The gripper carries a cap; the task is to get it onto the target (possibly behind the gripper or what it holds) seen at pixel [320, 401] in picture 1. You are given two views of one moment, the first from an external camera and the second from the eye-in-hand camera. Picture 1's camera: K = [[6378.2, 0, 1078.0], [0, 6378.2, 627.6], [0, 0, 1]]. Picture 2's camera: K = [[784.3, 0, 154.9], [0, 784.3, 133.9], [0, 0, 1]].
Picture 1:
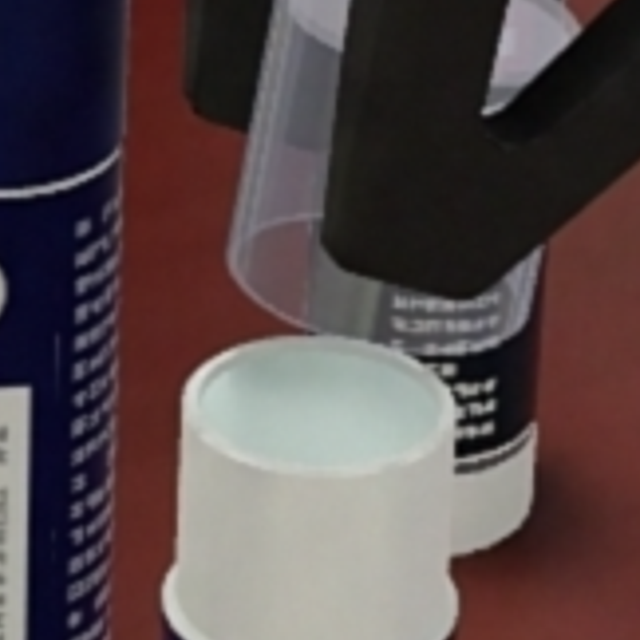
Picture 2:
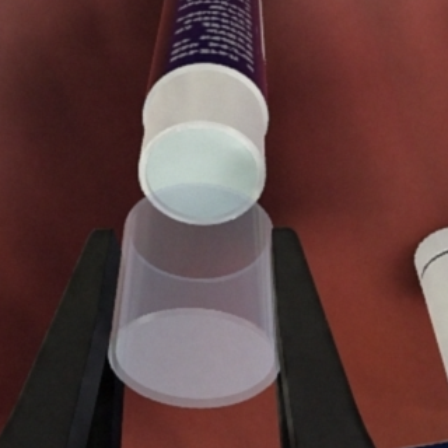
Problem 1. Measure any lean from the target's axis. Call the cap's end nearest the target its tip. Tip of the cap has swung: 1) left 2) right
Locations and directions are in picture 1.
1
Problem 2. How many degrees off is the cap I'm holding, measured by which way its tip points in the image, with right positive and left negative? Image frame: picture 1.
-7.6°
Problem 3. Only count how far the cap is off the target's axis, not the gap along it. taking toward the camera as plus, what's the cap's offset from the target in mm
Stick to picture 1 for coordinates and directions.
-1.8 mm
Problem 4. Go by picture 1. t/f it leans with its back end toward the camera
false
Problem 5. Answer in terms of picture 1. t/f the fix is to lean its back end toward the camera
true
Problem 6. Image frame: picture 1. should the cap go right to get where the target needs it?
no
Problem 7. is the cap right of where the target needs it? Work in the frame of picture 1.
yes
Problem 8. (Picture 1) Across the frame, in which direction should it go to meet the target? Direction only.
left
